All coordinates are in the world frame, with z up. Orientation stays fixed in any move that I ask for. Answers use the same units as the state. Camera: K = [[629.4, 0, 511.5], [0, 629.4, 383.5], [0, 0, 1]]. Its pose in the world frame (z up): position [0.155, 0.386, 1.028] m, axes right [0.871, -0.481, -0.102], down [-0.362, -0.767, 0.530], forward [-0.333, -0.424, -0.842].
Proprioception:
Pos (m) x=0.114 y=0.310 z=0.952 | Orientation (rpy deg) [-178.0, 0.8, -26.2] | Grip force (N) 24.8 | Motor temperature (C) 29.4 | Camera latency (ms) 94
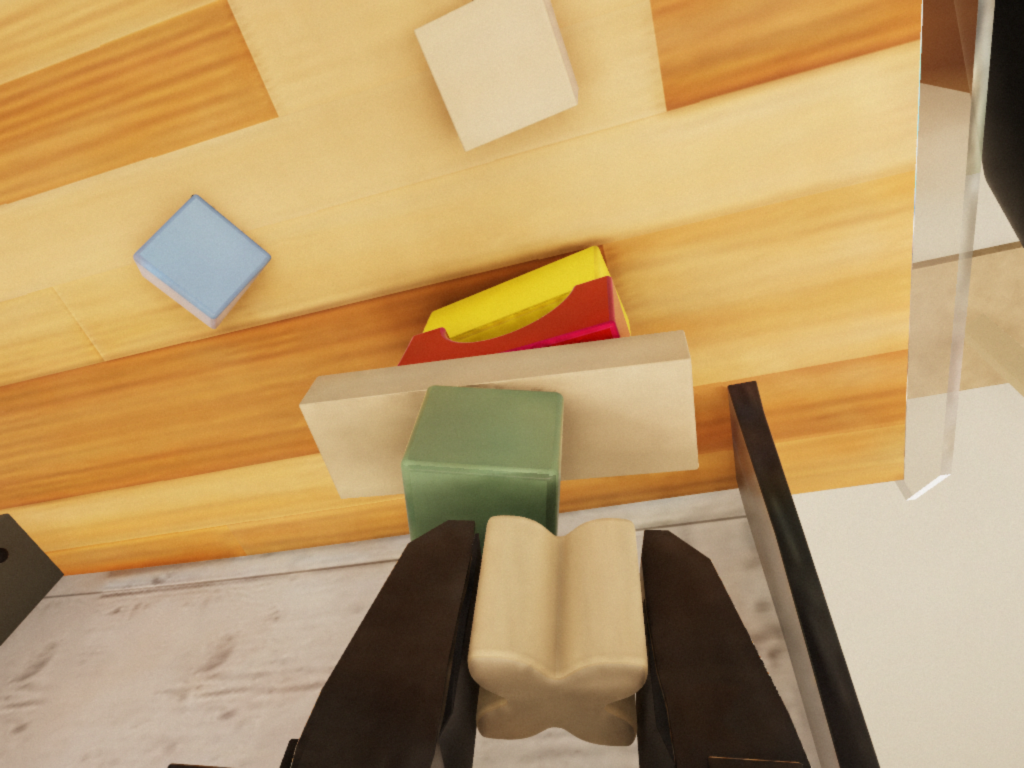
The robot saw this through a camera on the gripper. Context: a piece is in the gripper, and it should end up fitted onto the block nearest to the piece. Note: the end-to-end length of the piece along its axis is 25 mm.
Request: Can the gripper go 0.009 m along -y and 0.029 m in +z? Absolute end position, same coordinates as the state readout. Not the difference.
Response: x=0.114 y=0.301 z=0.981
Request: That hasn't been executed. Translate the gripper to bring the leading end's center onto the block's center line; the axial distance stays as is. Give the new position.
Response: x=0.099 y=0.315 z=0.952
